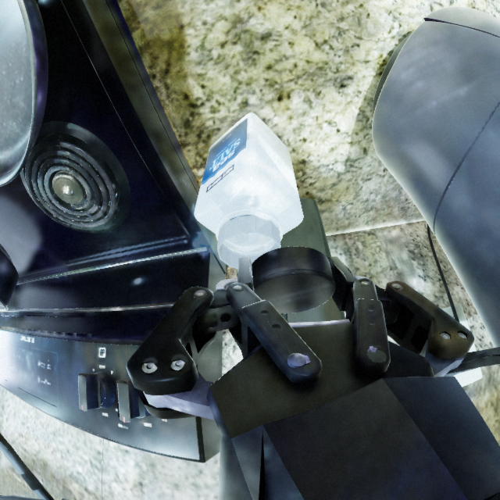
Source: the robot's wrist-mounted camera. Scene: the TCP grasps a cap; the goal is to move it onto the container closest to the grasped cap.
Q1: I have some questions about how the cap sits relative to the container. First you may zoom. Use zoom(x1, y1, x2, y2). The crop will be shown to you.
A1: zoom(150, 100, 380, 330)
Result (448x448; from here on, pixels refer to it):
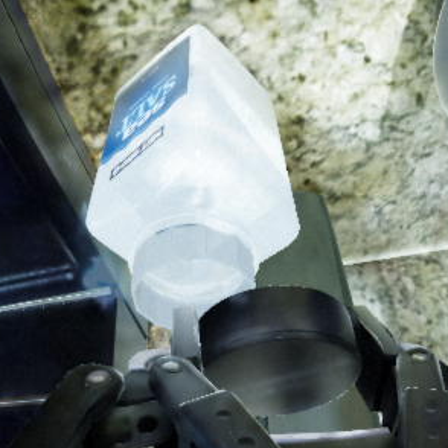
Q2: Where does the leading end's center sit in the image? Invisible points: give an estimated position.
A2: [272, 334]
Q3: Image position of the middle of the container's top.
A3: [193, 298]
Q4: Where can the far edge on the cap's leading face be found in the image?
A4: [270, 372]
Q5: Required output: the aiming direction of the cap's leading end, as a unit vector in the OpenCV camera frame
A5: [-0.01, -0.79, 0.61]
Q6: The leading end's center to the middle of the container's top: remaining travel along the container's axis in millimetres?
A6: 26 mm
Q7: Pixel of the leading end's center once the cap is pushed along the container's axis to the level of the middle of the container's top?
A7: [265, 277]
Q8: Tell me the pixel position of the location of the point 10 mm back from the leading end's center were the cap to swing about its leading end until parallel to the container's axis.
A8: [275, 359]
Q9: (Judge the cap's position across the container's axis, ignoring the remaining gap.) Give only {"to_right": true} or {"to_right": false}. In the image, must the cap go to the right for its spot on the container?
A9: {"to_right": false}
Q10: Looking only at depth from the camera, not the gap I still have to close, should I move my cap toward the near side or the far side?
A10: Toward the far side.
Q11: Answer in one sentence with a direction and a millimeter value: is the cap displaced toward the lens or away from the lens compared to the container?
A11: It is displaced 10 mm toward the lens.
